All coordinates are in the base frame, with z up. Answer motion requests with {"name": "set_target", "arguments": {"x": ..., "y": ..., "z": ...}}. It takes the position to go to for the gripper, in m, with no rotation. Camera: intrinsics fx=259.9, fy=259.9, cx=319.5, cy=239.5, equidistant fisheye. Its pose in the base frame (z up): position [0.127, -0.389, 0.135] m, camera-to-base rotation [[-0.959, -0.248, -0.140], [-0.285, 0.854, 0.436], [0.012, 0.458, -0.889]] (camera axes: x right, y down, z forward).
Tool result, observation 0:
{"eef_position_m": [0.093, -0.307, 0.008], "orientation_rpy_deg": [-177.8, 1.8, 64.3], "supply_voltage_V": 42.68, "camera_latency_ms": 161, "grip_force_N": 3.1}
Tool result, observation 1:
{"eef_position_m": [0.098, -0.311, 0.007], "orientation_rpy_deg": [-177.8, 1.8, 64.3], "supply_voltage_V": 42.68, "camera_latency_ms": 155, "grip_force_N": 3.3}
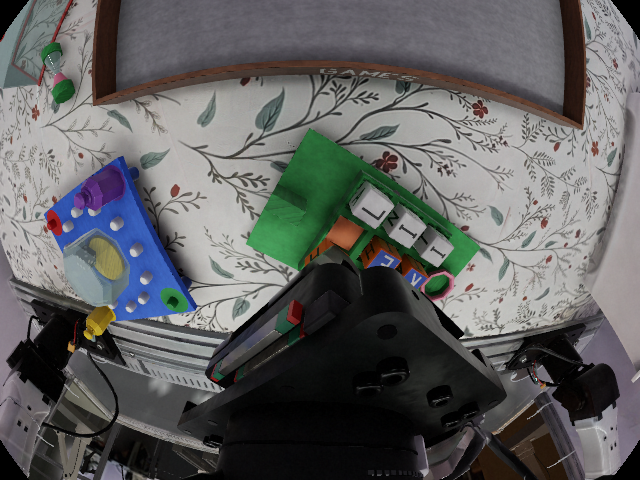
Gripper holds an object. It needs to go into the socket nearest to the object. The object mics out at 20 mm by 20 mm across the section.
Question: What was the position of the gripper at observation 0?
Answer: [0.093, -0.307, 0.008]
